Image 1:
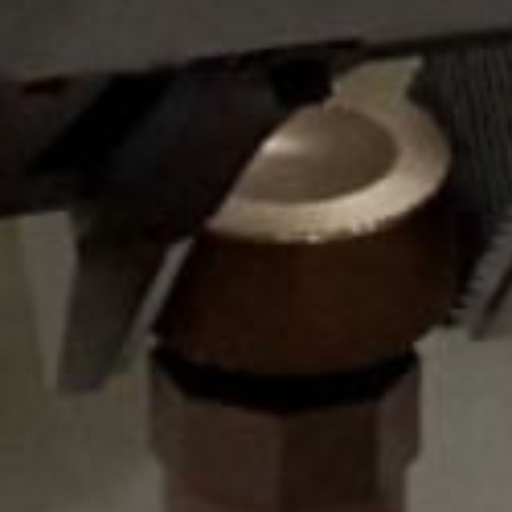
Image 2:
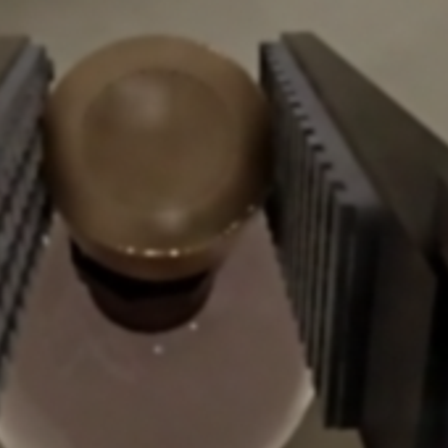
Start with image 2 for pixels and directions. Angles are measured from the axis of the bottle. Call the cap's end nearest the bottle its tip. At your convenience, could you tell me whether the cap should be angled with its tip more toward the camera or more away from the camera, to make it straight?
Toward

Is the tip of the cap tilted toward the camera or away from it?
away

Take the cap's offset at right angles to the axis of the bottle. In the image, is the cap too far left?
No

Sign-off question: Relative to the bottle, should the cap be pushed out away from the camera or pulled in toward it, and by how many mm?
In toward the camera, 4.9 mm
